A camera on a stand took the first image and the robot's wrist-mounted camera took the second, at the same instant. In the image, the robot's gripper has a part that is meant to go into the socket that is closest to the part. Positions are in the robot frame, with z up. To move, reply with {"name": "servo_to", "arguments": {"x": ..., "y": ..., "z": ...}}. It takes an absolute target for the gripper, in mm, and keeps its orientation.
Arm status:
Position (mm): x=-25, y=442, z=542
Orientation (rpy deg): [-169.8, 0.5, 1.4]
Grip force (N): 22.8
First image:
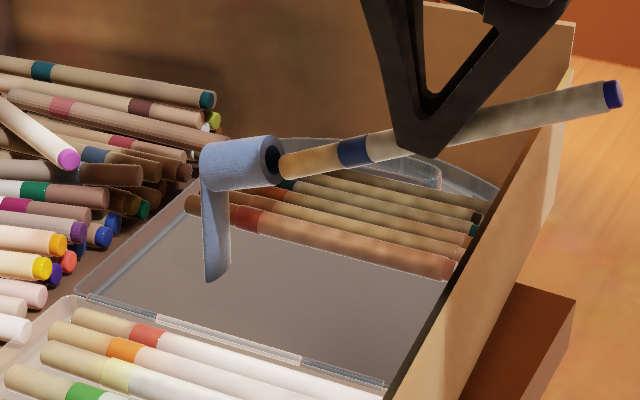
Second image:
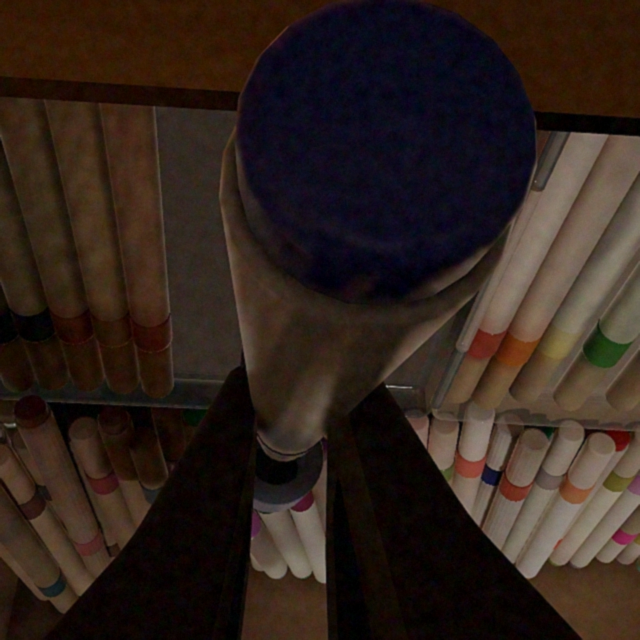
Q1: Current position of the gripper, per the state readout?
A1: x=-25, y=442, z=542
